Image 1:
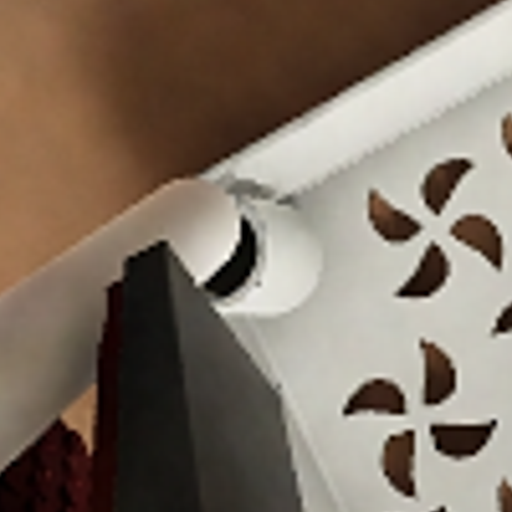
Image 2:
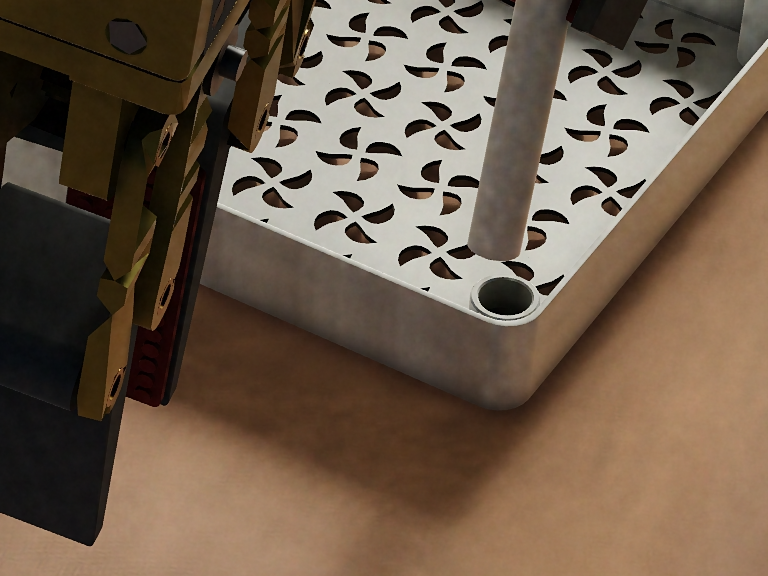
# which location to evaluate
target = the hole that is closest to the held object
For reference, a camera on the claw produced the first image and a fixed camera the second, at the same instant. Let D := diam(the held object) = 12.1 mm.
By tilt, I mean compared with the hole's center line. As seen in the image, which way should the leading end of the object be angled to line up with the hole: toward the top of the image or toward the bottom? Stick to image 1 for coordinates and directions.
bottom
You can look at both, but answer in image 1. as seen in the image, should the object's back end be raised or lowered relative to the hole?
it should be raised.
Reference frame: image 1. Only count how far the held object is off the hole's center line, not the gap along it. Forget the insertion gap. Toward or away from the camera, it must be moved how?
Away from the camera
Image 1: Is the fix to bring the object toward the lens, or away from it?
Away from the lens, 2.0 mm.
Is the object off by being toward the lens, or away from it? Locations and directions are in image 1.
Toward the lens, 2.0 mm.
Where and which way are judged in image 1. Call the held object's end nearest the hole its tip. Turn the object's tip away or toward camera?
toward
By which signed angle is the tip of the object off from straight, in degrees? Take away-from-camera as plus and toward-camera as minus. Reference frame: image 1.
+9°
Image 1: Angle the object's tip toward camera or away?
toward
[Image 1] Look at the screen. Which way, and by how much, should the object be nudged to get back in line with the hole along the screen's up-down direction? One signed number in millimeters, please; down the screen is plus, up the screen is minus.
+3.0 mm
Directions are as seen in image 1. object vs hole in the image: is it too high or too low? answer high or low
high
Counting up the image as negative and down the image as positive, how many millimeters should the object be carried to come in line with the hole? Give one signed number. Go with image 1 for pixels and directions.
+3.0 mm
